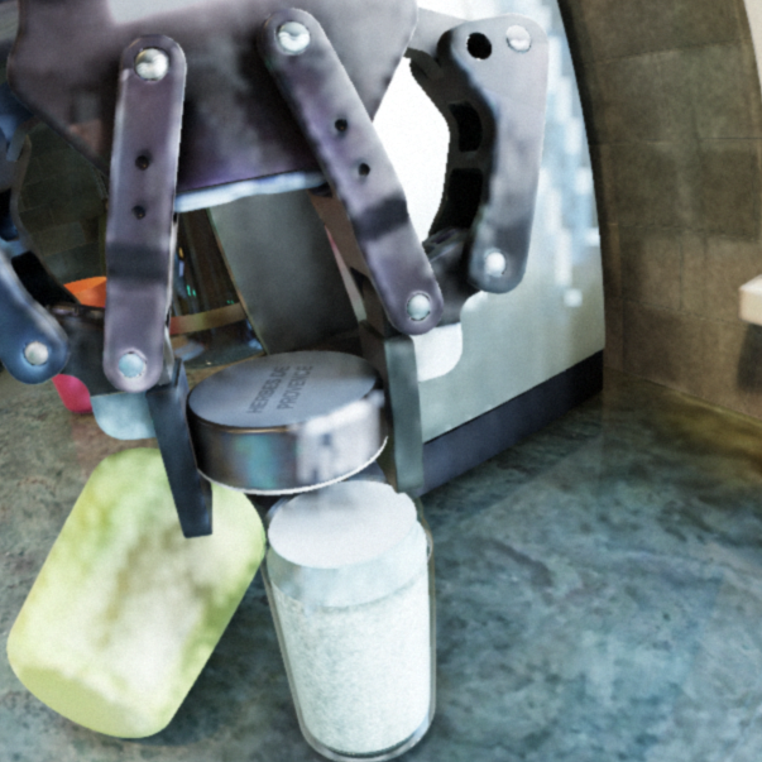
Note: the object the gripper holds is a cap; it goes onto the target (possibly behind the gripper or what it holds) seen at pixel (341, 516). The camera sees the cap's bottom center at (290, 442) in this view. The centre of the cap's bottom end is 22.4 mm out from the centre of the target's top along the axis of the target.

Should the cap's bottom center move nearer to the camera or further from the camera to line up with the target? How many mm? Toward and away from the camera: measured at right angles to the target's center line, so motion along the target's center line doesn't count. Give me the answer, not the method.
Nearer, 1.3 mm

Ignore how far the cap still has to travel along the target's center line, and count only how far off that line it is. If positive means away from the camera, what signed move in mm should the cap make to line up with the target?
-1.3 mm

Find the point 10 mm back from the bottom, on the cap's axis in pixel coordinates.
(284, 402)

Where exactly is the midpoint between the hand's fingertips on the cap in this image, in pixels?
(299, 503)

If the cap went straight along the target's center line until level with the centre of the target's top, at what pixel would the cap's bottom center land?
(306, 520)

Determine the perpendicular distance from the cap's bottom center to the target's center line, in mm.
8.7 mm
